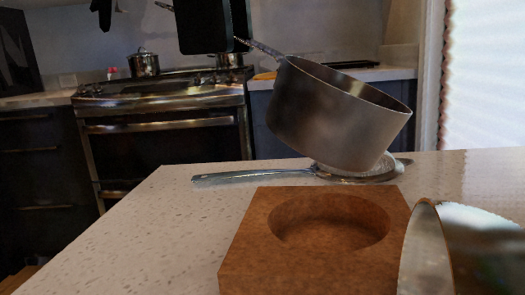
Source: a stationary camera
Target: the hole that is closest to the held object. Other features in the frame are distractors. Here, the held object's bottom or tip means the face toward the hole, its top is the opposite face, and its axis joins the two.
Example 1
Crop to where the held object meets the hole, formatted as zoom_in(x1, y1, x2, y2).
zoom_in(160, 35, 420, 295)
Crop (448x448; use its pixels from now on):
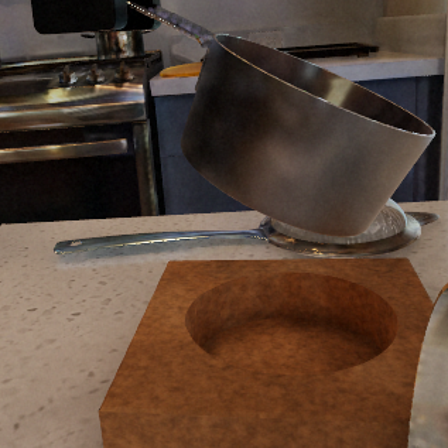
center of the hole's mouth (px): (287, 314)
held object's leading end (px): (272, 181)
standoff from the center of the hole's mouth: 39.2 mm
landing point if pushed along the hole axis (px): (278, 320)

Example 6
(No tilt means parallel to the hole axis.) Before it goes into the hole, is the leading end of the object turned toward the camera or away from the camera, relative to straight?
away

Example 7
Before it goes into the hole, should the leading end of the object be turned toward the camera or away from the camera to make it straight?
toward

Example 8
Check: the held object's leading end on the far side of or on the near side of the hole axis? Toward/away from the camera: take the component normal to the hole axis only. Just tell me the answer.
near side

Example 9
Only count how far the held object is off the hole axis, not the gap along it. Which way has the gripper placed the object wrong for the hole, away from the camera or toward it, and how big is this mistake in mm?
Toward the camera, 3.0 mm.

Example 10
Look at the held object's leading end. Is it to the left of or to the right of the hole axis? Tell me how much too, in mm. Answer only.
left, 2.5 mm

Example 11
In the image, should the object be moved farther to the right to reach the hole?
Yes

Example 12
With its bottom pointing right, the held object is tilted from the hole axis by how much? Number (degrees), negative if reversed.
-27

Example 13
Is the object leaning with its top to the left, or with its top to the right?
Top to the right
